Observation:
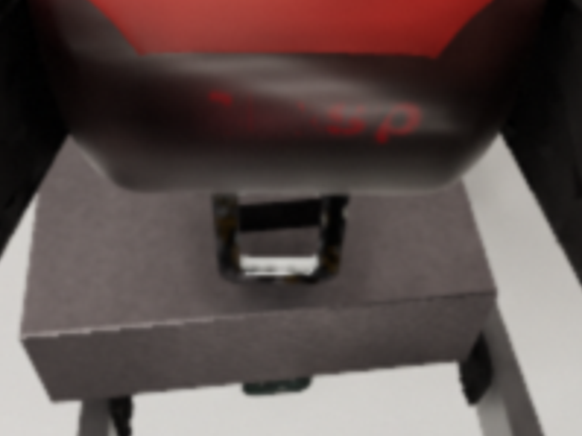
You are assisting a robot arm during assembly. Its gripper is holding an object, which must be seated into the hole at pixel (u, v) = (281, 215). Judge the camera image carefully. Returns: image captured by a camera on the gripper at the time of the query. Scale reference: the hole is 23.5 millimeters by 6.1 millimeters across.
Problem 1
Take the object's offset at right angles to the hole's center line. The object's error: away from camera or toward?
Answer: Toward the camera.

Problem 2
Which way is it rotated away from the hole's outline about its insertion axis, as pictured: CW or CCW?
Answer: CW
